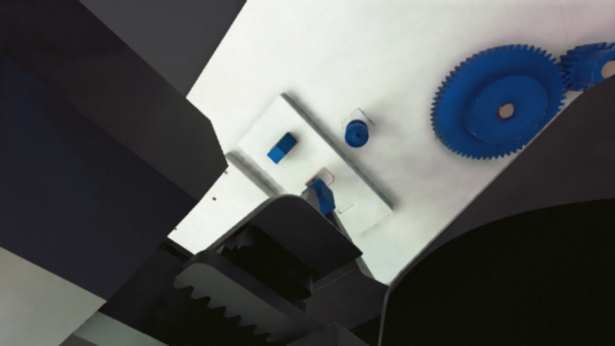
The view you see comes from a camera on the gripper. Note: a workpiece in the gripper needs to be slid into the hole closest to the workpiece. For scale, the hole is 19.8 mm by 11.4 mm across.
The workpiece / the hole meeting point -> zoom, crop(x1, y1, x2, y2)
crop(270, 140, 370, 240)
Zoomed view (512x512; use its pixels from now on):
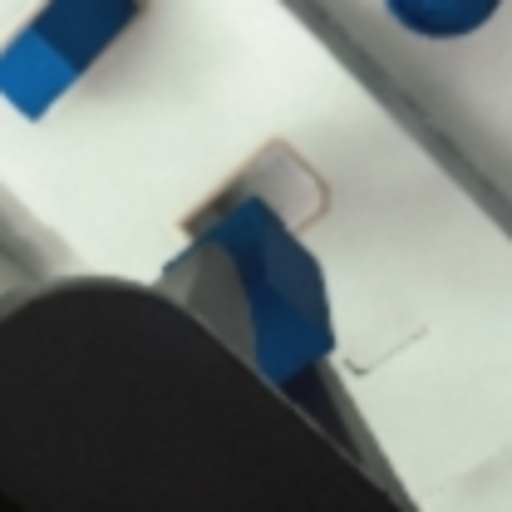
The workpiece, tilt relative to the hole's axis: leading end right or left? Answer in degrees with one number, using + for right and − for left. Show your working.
Leading end at (228, 249)
10 mm back along its center line: (228, 290)
If it were straight, that would be at (216, 288)
The difference has a component of 12.9 px right
At about 8.05 px/mm, that's 12.9 / 8.05 = 1.6 mm
Its rear end leans asin(1.6 / 10) = 9° that way, so its leading end points left
Answer: -9
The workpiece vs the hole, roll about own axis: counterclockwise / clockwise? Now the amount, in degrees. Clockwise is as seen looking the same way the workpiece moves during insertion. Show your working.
Across its leading end, its midline runs from (182, 285) to (275, 212)
Matched to the hole, that would run from (184, 287) to (273, 210)
So it's rolled about 3° clockwise
Answer: clockwise, 3°
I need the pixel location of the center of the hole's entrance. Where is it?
(255, 214)
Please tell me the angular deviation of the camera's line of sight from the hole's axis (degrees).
28°
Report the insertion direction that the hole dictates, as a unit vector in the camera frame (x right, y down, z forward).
[0.18, -0.42, 0.89]
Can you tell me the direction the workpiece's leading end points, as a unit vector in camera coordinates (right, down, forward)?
[0.02, -0.45, 0.89]
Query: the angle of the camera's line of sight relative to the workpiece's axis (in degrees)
31°
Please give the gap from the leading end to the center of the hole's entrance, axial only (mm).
14.0 mm
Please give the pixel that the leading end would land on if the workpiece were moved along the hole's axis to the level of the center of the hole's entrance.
(242, 202)
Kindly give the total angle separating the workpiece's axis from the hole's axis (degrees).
9°
